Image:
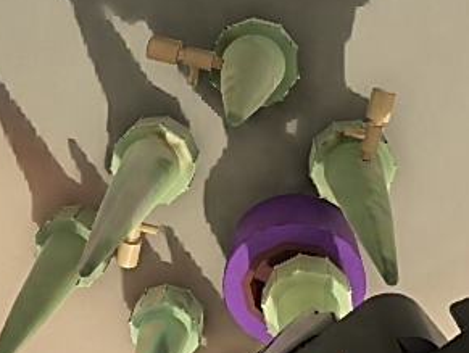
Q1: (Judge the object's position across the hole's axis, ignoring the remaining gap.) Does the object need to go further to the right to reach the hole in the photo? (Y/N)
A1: N
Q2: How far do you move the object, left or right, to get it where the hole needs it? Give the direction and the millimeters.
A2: 4.5 mm left
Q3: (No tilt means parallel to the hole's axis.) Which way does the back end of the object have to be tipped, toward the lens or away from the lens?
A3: Away from the lens
